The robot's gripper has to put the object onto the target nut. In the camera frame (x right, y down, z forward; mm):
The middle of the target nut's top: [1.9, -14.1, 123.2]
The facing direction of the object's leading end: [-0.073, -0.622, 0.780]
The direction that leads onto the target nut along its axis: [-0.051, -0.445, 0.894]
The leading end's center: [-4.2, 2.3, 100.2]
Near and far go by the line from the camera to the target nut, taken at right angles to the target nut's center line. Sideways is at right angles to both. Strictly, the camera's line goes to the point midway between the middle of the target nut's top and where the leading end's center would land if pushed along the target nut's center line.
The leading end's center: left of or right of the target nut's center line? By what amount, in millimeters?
Left, 8 mm
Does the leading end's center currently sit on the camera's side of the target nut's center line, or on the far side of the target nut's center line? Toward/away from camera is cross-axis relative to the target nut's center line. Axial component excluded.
Far side
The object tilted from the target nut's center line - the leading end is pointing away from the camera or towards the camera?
Towards
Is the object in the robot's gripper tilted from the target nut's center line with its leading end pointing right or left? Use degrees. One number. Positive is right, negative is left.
0
